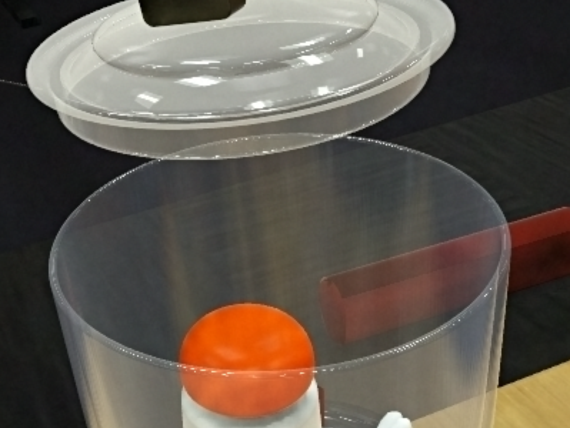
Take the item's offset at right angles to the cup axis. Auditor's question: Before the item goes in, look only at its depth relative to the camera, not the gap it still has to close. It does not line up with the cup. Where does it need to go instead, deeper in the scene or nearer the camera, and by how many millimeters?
Nearer the camera, 39.1 mm

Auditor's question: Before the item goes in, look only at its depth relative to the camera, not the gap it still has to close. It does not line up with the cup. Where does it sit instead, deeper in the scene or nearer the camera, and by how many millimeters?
Deeper in the scene, 39.1 mm

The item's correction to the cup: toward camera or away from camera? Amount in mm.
Toward camera, 39.1 mm.

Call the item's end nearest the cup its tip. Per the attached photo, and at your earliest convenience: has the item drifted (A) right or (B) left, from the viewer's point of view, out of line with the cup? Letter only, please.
B

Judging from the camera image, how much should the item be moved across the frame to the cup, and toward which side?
4.0 mm toward the right

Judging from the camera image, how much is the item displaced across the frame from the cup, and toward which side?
4.0 mm toward the left
